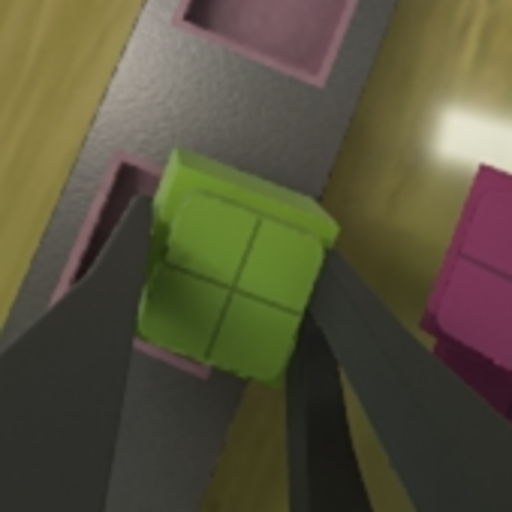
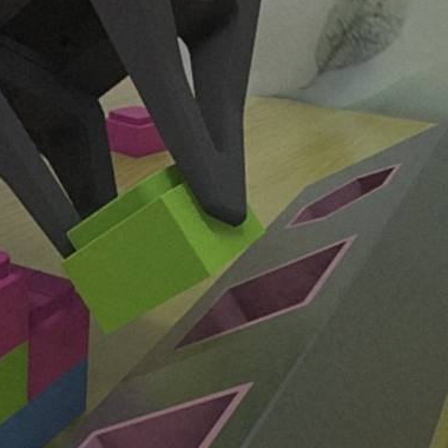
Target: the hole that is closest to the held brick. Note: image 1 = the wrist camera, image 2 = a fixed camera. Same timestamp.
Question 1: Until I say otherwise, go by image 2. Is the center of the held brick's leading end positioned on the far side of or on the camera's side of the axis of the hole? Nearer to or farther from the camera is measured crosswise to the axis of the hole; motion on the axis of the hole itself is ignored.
camera's side
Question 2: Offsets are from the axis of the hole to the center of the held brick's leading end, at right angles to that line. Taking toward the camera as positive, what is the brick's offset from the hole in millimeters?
5.1 mm
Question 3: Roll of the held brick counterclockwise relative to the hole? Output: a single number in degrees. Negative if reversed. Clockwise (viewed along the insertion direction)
2
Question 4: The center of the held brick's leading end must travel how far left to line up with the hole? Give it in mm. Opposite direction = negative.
-13.3
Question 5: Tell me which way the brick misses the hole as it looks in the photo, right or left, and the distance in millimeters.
Left, 13.3 millimeters
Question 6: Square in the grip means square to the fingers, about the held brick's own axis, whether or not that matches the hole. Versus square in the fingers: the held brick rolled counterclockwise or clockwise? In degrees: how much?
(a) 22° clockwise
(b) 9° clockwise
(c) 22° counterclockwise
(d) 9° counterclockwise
b
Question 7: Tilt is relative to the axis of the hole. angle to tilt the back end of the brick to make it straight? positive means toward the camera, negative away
+6°
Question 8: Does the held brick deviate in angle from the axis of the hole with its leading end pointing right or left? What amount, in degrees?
right, 2°
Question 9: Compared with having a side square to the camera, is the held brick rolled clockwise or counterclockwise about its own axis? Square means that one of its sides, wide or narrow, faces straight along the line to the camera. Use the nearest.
clockwise
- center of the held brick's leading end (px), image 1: [217, 242]
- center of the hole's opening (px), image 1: [160, 261]
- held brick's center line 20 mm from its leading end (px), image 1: [229, 279]
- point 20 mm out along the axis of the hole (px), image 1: [157, 288]
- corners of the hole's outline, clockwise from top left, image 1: [121, 160], [260, 220], [201, 366], [59, 303]
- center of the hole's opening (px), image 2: [260, 294]
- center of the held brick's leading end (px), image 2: [186, 282]
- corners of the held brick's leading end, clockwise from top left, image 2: [104, 335], [166, 288], [266, 231], [211, 275]
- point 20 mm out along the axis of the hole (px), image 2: [218, 221]
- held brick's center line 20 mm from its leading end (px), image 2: [139, 208]
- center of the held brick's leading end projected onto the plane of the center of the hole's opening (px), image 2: [212, 327]
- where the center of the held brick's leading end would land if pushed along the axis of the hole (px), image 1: [214, 230]
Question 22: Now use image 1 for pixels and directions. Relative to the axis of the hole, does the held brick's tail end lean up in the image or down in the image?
down
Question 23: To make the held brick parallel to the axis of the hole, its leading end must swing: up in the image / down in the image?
down
